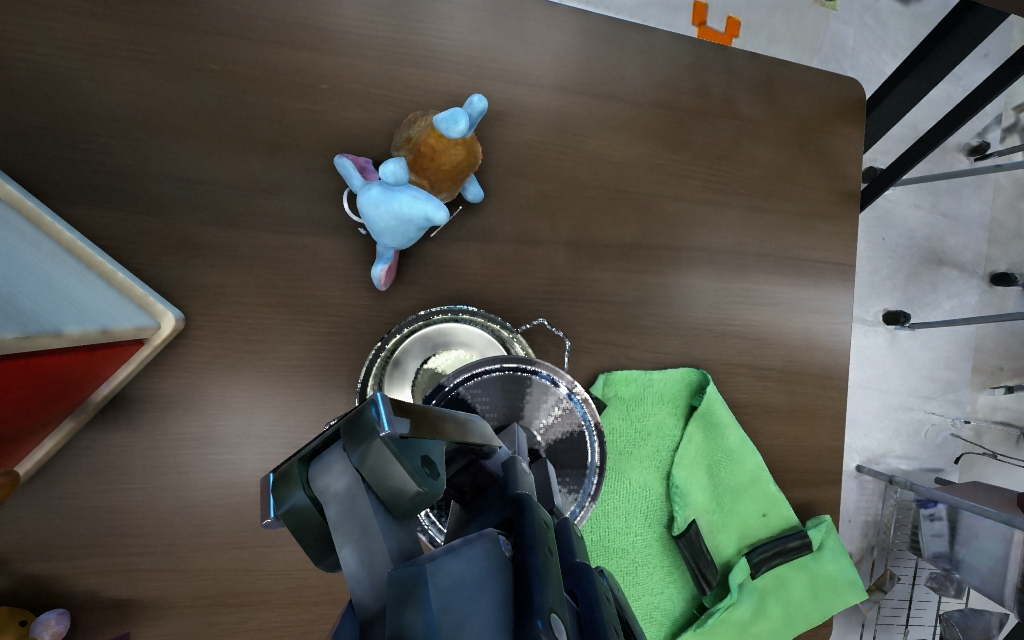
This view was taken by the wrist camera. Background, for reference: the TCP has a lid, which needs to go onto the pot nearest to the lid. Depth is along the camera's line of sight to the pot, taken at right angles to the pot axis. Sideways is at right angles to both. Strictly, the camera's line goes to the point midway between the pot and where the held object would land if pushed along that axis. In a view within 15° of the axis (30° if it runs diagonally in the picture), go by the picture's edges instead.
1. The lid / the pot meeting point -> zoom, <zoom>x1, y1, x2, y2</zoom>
<zoom>260, 210, 690, 640</zoom>
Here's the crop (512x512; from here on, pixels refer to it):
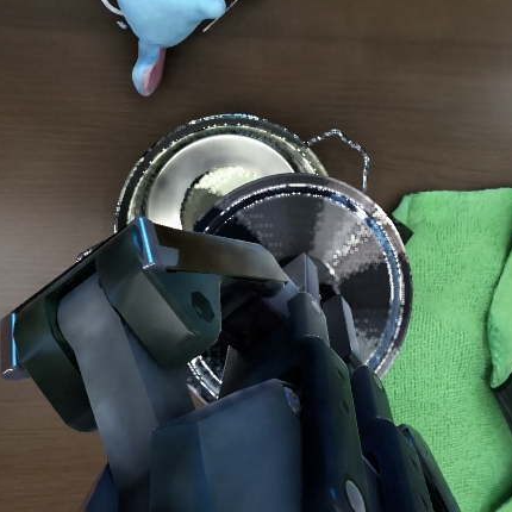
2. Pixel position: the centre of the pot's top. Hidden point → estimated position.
(232, 225)
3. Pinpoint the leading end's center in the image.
(294, 298)
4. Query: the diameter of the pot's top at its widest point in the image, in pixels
228
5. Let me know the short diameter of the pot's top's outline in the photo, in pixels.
218
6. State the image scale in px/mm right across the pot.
2.3
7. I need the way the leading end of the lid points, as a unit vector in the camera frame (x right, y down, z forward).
[-0.21, 0.04, 0.98]
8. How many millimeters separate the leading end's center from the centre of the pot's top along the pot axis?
Can't tell exactly from nearly end-on: roughly 28 to 50 mm. A side view would help.
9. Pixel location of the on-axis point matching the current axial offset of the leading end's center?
(238, 243)
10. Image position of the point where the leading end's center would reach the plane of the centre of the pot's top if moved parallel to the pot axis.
(280, 271)
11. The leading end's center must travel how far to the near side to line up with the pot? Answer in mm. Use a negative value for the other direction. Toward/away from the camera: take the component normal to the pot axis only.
30
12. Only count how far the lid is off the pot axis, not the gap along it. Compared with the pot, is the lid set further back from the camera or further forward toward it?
Further back
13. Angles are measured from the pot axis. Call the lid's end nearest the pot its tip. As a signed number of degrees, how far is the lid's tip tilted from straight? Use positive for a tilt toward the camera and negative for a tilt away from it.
-3°
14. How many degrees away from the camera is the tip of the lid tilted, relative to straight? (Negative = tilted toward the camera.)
3°
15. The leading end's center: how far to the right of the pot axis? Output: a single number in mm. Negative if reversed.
11
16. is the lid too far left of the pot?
no
